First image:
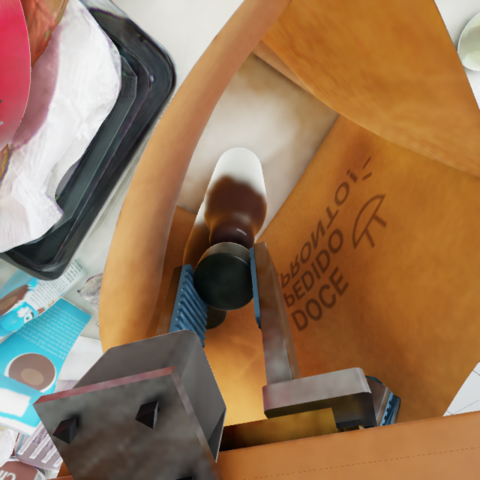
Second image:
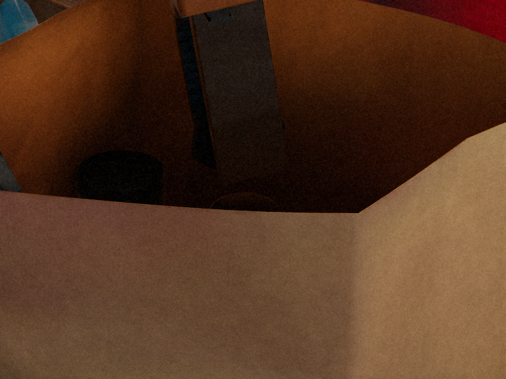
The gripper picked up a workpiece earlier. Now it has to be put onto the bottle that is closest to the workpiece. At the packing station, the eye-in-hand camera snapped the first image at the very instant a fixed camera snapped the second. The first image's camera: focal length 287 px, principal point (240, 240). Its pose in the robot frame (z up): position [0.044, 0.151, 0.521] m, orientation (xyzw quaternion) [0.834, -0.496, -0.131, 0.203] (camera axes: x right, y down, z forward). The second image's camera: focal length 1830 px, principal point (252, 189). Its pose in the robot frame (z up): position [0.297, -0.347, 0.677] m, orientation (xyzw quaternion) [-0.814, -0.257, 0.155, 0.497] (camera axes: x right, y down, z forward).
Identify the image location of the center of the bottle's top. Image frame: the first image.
(231, 247)
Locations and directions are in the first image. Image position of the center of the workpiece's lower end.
(228, 269)
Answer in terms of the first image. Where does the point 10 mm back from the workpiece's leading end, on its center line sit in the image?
(226, 278)
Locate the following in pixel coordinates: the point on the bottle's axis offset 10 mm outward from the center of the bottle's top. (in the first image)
(230, 256)
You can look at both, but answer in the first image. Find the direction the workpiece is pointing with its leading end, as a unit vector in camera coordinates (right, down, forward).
[0.11, -0.36, 0.93]
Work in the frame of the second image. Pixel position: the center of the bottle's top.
(244, 204)
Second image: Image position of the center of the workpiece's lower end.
(235, 157)
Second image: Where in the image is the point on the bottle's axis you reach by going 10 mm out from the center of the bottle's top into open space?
(244, 178)
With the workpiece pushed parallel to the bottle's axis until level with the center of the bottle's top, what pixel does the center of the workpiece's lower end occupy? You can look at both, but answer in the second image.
(235, 202)
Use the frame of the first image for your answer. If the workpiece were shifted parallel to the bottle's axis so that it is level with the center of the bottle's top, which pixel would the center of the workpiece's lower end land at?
(230, 252)
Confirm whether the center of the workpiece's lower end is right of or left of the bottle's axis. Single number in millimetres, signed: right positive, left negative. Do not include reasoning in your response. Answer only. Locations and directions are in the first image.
0
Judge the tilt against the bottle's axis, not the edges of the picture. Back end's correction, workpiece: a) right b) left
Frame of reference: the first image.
a
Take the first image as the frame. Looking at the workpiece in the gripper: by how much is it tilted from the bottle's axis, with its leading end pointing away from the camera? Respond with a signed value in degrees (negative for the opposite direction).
6
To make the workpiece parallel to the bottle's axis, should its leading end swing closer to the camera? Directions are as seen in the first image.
yes
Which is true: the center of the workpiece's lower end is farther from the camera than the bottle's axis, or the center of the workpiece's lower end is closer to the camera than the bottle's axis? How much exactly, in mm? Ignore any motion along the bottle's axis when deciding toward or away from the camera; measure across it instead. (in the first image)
3 mm farther
